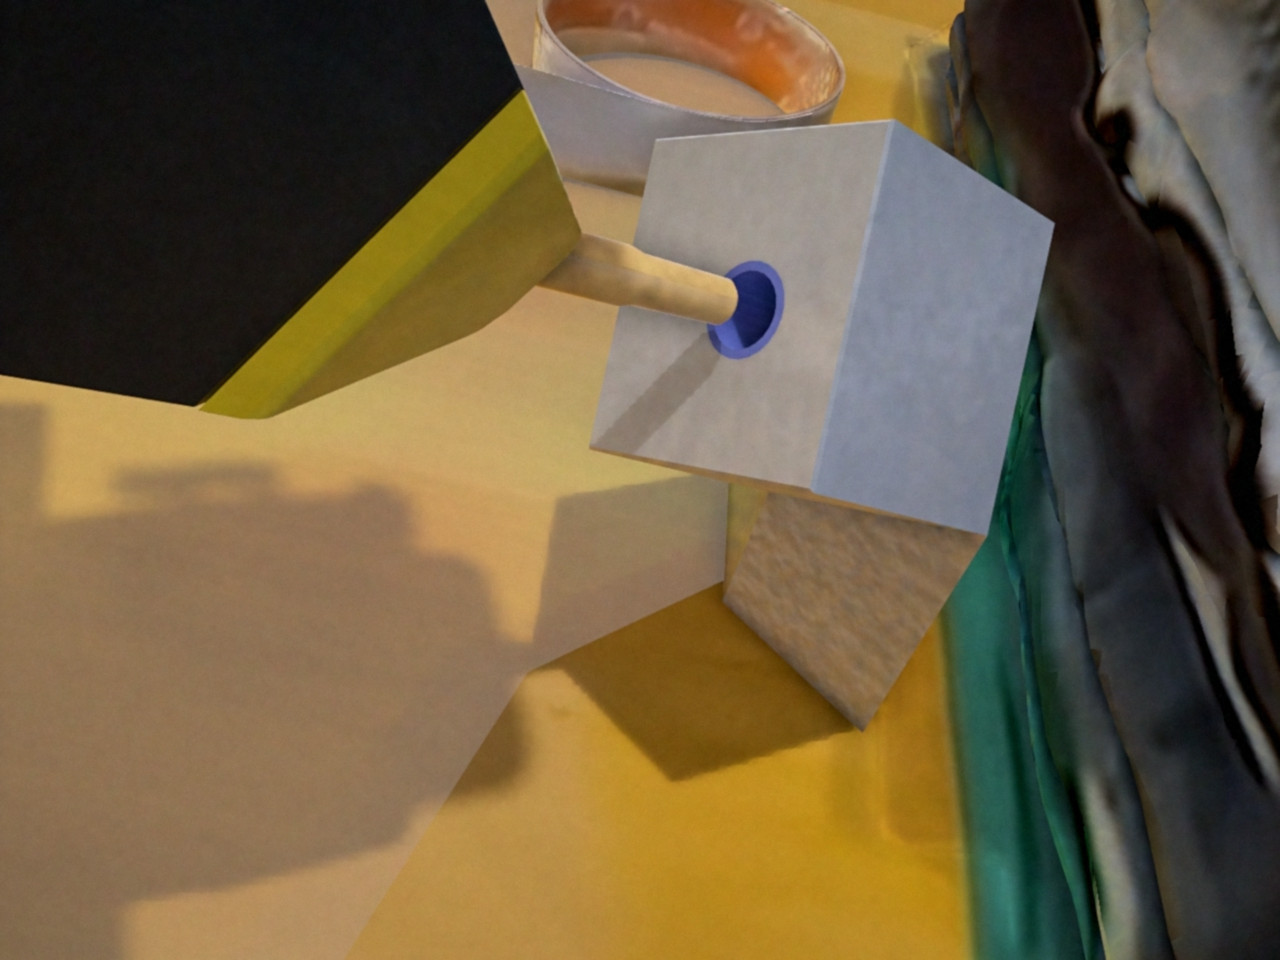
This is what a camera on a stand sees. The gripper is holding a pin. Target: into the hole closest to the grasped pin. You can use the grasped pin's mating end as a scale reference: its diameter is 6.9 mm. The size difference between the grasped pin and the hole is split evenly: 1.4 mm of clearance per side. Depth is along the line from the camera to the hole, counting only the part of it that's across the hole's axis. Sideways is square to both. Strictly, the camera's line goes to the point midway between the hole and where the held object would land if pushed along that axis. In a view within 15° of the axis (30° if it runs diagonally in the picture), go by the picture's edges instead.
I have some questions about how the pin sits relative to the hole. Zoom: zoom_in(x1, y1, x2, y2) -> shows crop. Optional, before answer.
zoom_in(530, 90, 850, 410)
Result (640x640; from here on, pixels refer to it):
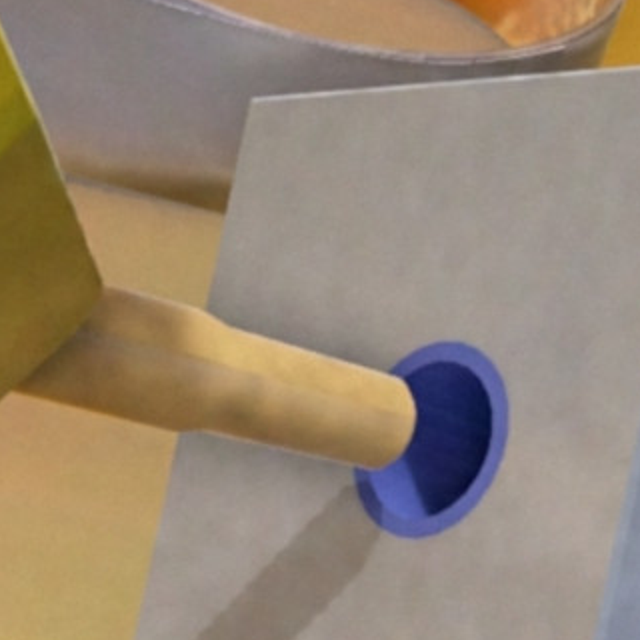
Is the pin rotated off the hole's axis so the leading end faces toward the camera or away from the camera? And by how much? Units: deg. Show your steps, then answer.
Leading end at [393, 426]
20 mm back along its center line: [98, 348]
If it were straight, that would be at [148, 330]
The difference has a component of 48.1 px away from the camera
At about 11.68 px/mm, that's 48.1 / 11.68 = 4.1 mm
Its rear end leans asin(4.1 / 20) = 12° that way, so its leading end points toward the camera
Final answer: Toward, 12°
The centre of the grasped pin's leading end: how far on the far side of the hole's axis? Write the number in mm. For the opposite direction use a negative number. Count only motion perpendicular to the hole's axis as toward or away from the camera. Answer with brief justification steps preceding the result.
Leading end at [393, 426], hole at [429, 439]
Gap along the axis ≈ 3.4 mm
Pushed straight in, it lands at [429, 440]
Its miss has a component of 0.8 px toward the camera
Scale that way ≈ 12.06 px/mm
Offset = 0.8 / 12.06 = 0.1 mm
Final answer: -0.1
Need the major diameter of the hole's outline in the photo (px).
164 px
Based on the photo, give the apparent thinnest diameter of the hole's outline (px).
117 px
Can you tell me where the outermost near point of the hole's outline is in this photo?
[485, 461]
